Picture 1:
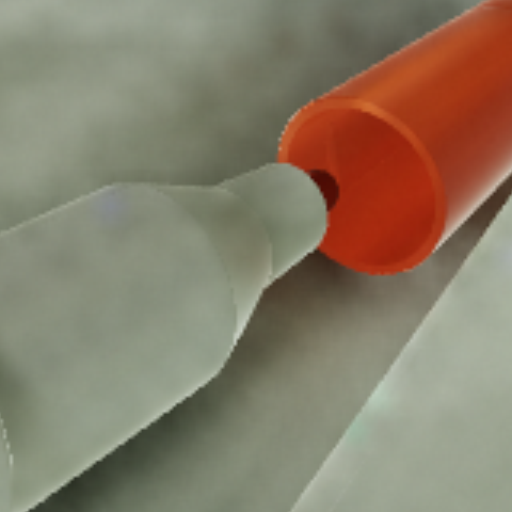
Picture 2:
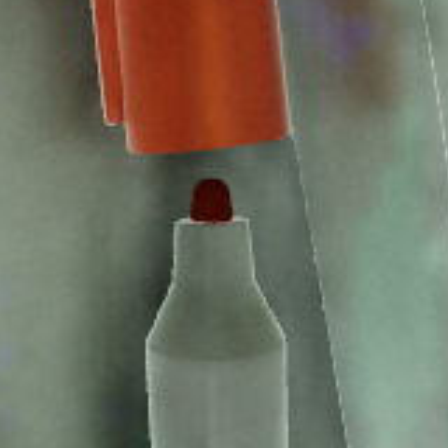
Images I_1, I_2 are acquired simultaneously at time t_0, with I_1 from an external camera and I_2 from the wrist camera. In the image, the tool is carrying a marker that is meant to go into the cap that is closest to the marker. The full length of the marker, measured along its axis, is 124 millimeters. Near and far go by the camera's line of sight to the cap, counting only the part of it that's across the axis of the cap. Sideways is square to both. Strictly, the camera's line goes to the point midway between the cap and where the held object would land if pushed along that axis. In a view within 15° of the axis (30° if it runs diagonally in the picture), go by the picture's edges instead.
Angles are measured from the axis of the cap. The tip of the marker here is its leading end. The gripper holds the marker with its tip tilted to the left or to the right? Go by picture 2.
The tip is tilted to the right.
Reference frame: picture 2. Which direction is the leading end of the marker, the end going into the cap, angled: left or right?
right
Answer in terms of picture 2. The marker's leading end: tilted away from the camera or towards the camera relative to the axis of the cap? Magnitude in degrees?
away, 4°
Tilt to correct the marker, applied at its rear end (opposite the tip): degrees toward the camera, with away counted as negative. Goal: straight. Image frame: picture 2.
-4°
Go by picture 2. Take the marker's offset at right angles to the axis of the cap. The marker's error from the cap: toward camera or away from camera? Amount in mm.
Toward camera, 2.0 mm.
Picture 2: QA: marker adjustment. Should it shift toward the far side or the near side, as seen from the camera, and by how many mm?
Far side, 2.0 mm
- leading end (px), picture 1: (329, 184)
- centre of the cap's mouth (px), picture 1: (359, 188)
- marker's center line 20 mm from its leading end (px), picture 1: (91, 320)
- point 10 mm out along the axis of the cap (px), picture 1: (274, 254)
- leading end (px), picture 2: (210, 178)
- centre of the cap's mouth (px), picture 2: (209, 141)
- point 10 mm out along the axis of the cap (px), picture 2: (220, 241)
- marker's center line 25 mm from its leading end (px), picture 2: (218, 425)
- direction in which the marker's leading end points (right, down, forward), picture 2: [-0.02, -0.99, -0.11]
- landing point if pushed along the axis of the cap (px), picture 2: (207, 143)
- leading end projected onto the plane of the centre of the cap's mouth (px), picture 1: (355, 165)
